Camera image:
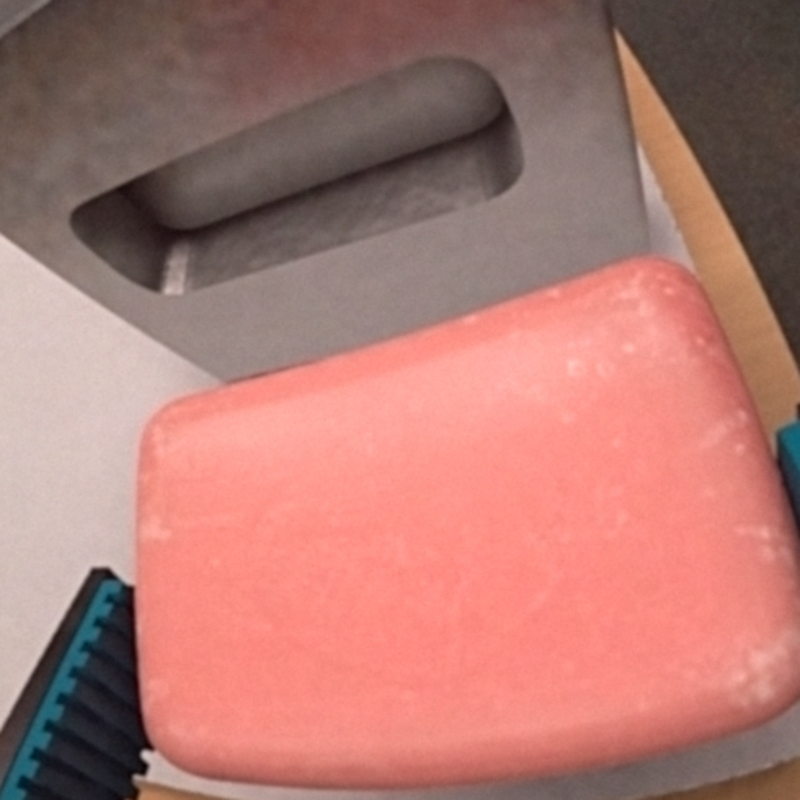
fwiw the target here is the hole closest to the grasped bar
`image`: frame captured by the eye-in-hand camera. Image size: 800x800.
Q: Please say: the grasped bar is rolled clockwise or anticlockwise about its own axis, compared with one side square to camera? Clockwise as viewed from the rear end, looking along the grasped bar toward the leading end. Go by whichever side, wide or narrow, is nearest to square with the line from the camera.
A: Anticlockwise
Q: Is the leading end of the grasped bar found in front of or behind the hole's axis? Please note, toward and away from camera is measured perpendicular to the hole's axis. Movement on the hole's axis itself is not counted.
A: In front
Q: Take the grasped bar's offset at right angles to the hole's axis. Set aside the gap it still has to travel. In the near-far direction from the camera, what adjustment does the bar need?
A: Move it farther from the camera.
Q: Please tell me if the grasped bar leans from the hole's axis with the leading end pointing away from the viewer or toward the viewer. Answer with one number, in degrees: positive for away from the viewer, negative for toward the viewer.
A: 1
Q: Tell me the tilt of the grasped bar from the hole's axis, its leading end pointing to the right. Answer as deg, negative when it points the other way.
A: -4
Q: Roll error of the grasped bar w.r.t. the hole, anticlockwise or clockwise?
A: Clockwise
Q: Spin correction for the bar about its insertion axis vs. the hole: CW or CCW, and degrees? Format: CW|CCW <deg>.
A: CCW 2
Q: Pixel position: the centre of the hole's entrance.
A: (276, 201)
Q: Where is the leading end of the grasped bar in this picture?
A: (404, 361)
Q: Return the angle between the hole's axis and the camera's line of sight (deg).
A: 50°
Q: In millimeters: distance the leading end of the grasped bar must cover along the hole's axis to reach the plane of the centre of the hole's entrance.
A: 30.7 mm
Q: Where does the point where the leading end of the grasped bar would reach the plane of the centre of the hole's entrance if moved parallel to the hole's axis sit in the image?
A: (391, 190)
